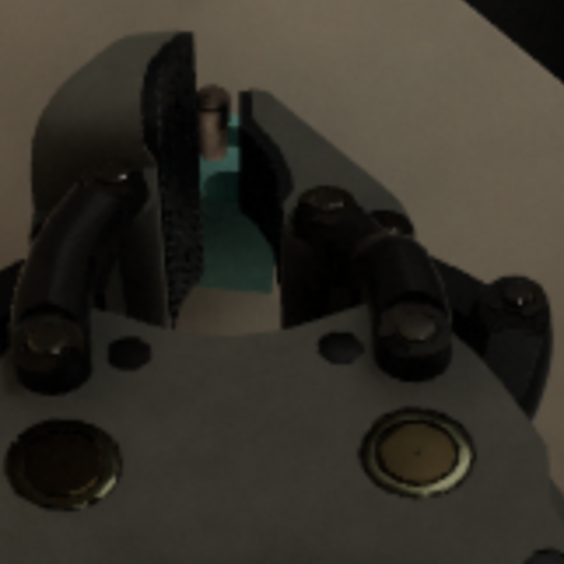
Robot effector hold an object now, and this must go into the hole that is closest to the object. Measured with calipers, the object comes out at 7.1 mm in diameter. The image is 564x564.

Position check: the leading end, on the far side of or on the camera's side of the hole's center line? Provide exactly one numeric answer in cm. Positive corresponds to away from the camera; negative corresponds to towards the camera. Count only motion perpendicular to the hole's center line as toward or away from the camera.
-0.04
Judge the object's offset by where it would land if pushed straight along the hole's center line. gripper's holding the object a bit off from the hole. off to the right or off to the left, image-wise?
to the left
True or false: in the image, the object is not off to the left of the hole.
False
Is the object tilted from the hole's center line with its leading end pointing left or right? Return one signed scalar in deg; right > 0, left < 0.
3
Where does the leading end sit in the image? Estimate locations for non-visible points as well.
x=213, y=155
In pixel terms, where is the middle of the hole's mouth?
x=228, y=186
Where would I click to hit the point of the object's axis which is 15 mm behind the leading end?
x=212, y=97
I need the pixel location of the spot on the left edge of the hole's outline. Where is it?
x=203, y=185
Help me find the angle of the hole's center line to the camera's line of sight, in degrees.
49°
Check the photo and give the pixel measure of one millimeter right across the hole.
4.7
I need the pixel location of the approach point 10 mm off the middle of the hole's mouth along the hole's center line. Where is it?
x=231, y=151
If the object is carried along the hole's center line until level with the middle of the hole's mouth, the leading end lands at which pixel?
x=211, y=187
